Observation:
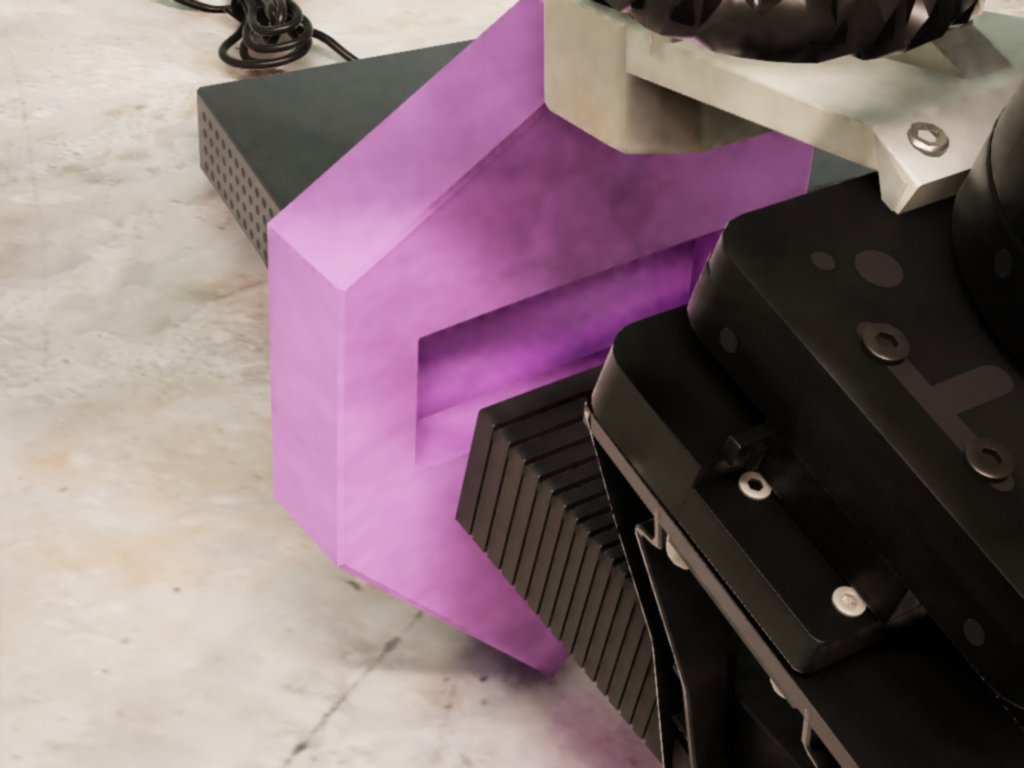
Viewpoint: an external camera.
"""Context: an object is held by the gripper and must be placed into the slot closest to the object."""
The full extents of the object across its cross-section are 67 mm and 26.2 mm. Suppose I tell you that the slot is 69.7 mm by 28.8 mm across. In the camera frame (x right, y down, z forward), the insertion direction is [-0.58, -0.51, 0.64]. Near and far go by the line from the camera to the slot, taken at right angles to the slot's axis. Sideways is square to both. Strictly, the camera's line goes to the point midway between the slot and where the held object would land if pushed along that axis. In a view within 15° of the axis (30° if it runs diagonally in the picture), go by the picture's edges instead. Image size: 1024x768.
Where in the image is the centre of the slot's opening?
[583, 343]
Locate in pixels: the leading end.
[628, 403]
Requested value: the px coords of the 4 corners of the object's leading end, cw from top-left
[479, 407], [793, 294], [757, 400], [454, 518]
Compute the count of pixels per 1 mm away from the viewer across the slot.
3.6
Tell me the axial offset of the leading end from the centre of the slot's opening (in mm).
16 mm
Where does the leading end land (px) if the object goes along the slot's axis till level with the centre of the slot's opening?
[571, 355]
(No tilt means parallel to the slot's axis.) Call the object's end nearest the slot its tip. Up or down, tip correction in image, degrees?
Down 5.3°
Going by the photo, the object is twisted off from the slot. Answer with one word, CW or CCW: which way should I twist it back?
CCW
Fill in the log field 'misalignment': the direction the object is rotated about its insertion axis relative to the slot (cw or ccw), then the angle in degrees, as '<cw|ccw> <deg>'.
cw 2.4
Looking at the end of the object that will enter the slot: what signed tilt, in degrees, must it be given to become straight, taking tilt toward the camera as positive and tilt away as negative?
-6.7°
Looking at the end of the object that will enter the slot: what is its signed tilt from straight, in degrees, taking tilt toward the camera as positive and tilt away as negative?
6.7°
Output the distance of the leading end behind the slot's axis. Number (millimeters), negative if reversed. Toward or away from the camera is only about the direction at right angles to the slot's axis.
-1
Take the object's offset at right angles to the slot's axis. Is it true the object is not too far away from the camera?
Yes
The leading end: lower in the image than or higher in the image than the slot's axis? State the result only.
Lower
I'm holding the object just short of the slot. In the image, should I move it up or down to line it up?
up
